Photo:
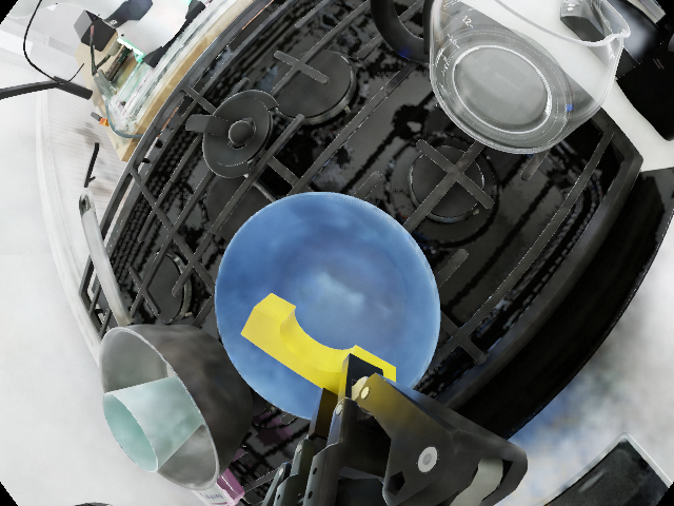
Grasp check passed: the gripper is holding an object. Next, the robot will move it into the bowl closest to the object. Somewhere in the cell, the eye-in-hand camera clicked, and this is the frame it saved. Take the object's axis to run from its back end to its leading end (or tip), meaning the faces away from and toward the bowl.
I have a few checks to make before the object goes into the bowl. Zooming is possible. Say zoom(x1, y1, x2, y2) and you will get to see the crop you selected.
zoom(190, 106, 590, 506)
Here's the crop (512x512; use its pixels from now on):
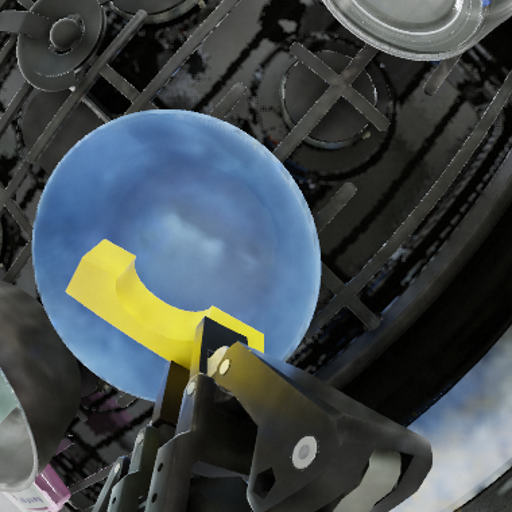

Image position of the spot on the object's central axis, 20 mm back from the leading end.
(163, 326)

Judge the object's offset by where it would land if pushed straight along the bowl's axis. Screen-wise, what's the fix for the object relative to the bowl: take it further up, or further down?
Take it further up on the screen.

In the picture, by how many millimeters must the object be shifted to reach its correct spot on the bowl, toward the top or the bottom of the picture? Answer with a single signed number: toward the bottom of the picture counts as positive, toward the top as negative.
-12.6 mm

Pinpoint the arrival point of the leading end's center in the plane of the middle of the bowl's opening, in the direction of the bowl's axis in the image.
(182, 295)

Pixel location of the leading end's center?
(173, 304)

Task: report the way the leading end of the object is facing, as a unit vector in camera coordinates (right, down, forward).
[0.20, -0.19, 0.96]

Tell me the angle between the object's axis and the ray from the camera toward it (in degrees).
32.6°

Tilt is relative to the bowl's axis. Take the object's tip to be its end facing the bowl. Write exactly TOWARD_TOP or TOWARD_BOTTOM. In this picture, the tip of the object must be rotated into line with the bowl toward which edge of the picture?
TOWARD_BOTTOM

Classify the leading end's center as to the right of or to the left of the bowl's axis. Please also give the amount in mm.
right, 14.1 mm

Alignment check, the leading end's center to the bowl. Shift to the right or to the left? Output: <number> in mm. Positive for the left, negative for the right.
+14.1

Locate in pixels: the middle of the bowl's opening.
(156, 270)

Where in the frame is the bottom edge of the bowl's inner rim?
(159, 400)

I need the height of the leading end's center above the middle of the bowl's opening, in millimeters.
14.5 mm

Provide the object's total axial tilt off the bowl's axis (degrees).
10.8°
